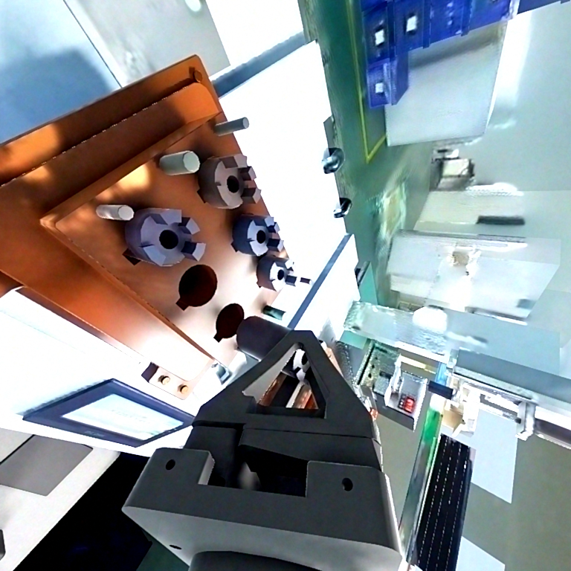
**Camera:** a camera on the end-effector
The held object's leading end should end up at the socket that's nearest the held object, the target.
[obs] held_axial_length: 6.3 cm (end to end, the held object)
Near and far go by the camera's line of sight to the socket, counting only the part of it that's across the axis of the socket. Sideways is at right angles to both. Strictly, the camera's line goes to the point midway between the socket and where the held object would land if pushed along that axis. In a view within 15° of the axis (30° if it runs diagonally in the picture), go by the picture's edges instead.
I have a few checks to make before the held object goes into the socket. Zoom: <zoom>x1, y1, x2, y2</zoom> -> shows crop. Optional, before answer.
<zoom>210, 270, 350, 410</zoom>
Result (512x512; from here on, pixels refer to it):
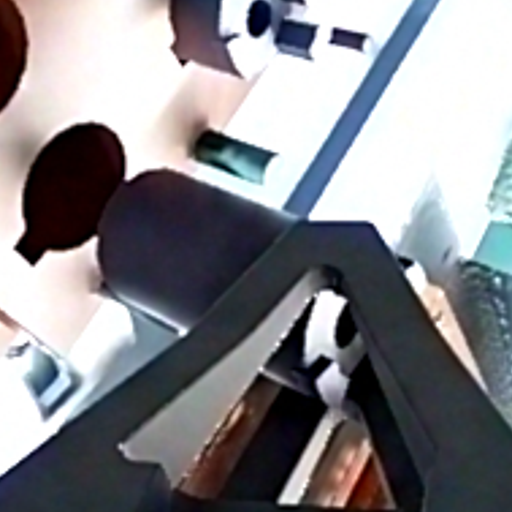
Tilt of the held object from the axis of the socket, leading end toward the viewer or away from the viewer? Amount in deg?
toward, 0.1 degrees
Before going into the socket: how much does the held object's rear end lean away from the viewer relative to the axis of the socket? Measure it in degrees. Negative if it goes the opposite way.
0.1
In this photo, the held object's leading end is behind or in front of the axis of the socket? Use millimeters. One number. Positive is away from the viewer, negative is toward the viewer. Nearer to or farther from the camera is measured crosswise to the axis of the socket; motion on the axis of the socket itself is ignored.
7.1
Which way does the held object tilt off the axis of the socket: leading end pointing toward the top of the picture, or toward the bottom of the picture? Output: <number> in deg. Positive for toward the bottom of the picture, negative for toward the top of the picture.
0.2
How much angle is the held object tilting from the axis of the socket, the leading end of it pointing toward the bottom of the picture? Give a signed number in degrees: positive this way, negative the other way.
0.2
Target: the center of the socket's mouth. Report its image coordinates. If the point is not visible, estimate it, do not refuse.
(72, 195)
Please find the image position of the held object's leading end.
(144, 229)
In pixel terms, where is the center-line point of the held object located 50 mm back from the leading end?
(341, 317)
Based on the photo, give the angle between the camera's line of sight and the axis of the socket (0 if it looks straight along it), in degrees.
45.2 degrees
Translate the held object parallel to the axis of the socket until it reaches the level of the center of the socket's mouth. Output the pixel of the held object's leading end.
(92, 206)
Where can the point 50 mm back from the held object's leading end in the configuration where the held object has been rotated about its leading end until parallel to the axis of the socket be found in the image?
(340, 318)
